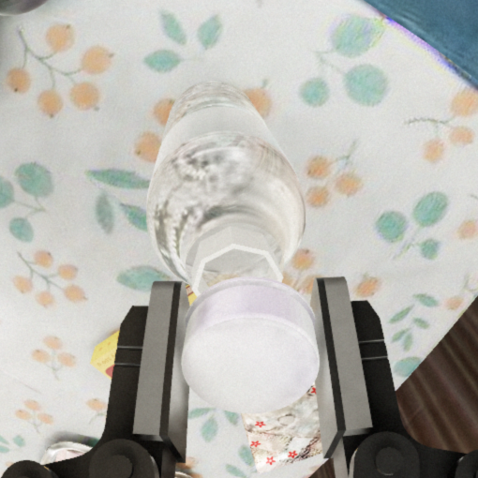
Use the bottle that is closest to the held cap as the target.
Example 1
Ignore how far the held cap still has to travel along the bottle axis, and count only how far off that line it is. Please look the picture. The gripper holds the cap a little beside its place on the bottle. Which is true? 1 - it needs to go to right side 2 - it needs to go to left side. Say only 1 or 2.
2
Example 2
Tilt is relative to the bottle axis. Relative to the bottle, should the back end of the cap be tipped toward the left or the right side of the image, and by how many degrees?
Toward the right side, 6 degrees
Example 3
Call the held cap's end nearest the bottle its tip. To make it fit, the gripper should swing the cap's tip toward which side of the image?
Left
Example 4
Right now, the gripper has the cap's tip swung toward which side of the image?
Right
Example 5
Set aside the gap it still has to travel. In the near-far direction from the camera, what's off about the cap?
It's too near the camera.
